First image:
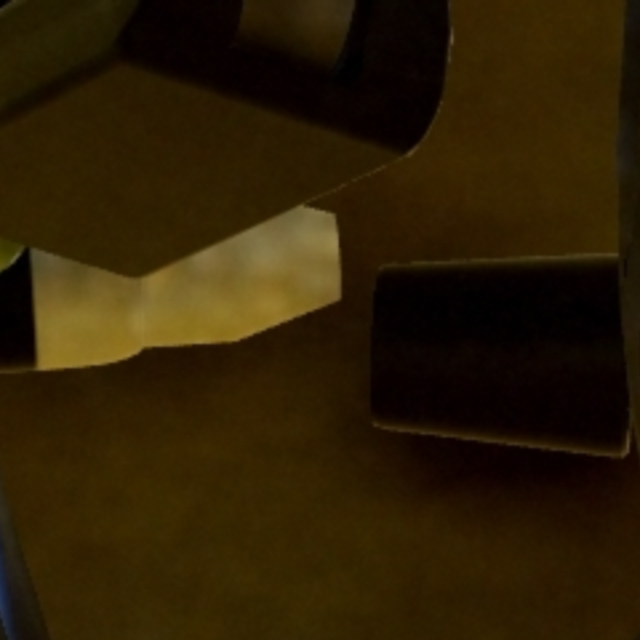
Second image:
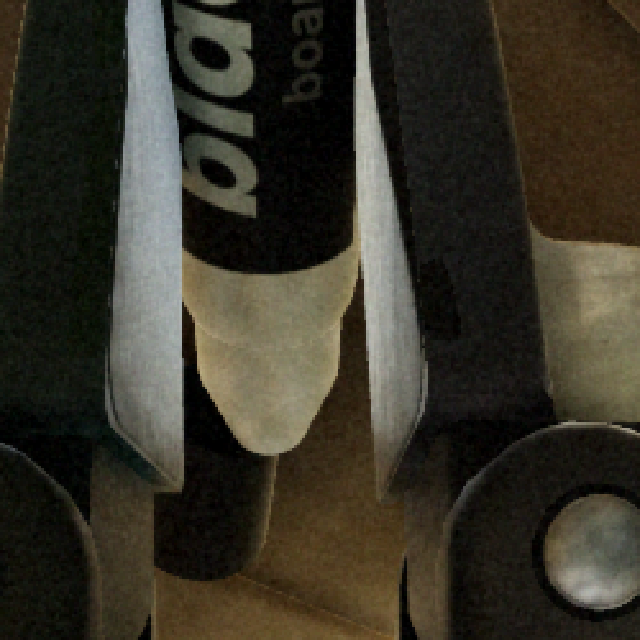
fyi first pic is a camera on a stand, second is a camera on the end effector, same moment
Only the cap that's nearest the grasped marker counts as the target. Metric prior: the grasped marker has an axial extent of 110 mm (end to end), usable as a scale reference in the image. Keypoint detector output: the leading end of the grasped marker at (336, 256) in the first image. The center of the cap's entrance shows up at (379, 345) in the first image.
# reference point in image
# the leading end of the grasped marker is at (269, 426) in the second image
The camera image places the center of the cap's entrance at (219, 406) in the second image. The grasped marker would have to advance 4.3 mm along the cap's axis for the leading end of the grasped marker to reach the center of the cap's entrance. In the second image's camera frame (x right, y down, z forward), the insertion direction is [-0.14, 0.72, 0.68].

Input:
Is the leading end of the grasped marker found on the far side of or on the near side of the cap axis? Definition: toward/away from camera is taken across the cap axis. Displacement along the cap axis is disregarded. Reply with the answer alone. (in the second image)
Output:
near side

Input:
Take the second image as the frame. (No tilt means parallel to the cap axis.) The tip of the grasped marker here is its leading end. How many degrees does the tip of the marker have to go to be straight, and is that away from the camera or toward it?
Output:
3°, toward the camera

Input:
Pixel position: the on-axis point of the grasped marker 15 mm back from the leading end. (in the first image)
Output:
(176, 267)

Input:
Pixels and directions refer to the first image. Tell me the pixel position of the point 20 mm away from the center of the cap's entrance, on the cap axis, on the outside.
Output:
(166, 337)

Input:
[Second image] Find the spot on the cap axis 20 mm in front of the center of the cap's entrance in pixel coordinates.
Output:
(244, 273)

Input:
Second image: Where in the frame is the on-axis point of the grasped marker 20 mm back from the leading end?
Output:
(267, 287)

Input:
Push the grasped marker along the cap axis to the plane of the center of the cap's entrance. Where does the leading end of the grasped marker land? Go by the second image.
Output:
(262, 451)

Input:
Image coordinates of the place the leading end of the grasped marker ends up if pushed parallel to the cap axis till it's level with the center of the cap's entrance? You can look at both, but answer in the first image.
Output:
(382, 258)

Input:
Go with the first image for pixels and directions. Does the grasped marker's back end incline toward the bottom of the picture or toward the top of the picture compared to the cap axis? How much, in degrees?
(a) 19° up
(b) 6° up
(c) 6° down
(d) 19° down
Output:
c

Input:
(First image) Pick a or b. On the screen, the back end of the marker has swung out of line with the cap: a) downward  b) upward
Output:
a
